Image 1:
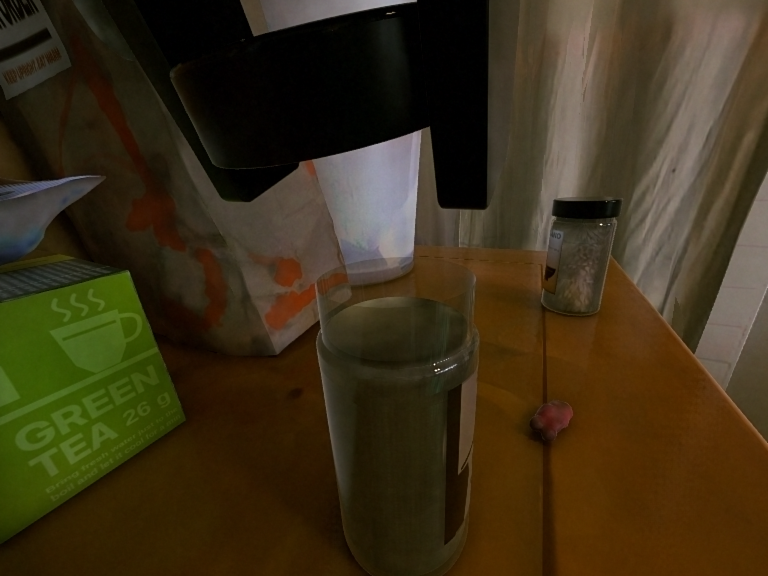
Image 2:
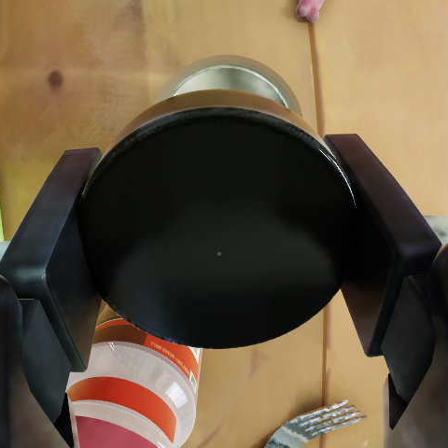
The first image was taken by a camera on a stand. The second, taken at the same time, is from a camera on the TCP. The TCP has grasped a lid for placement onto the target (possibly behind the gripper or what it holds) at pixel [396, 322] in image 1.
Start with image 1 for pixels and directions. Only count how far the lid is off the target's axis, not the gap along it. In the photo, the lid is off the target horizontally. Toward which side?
The left side

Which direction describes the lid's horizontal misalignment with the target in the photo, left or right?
Left

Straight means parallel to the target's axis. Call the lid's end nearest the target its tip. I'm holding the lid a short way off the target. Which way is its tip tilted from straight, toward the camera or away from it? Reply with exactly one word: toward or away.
away

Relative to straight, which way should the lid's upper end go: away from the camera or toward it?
Its upper end should go away from the camera.

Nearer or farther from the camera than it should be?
nearer

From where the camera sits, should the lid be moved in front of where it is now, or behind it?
behind
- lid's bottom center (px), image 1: (339, 127)
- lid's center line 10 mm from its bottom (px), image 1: (322, 59)
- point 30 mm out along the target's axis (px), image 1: (391, 207)
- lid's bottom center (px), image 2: (217, 213)
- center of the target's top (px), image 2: (226, 132)
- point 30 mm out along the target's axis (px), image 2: (227, 131)
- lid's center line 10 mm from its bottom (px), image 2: (218, 244)
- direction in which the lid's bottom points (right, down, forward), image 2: [-0.01, -0.43, 0.90]
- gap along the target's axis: 4.58 cm
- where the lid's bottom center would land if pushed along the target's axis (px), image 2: (220, 184)
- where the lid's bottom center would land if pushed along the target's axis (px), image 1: (359, 346)

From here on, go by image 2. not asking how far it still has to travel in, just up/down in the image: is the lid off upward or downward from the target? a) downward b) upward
a

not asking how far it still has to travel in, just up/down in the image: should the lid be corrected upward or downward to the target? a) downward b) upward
b

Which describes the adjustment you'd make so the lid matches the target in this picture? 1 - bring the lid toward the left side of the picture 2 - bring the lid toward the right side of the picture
2

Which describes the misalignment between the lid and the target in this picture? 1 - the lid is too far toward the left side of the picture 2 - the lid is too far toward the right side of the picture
1

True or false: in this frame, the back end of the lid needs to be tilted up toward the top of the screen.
True
